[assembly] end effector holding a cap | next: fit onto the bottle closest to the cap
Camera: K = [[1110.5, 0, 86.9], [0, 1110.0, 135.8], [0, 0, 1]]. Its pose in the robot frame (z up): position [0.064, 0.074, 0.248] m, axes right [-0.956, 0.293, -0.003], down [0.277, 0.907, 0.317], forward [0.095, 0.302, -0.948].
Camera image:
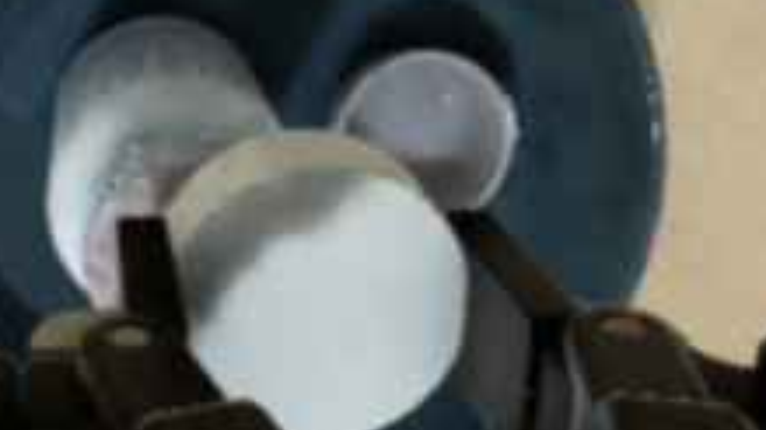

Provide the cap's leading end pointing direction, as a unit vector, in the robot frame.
[0.01, 0.02, -1.00]
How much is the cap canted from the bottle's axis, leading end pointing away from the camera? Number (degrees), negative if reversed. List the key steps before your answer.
Leading end at (295, 263)
10 mm back along its center line: (307, 291)
If it were straight, that would be at (307, 292)
The difference has a component of 1.1 px towards the camera
At about 6.1 px/mm, that's 1.1 / 6.1 = 0.2 mm
Its back end leans asin(0.2 / 10) = 1° that way, so its leading end points away from the camera
Final answer: 1
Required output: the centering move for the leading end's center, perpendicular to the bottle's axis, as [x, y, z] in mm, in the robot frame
[16.7, 3.8, 0.0]
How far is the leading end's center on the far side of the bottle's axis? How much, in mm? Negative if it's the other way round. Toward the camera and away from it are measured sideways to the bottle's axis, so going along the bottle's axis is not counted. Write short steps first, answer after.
Leading end at (295, 263), bottle at (188, 261)
Gap along the axis ≈ 19.1 mm
Pushed straight on, it lands at (276, 216)
Its miss has a component of 19.5 px towards the camera
Scale that way ≈ 5.29 px/mm
Offset = 19.5 / 5.29 = 3.7 mm
Final answer: -3.7
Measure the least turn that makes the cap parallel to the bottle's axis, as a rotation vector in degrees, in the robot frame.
[-1, 0, 0]
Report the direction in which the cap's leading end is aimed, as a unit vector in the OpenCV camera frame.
[0.00, -0.30, 0.95]
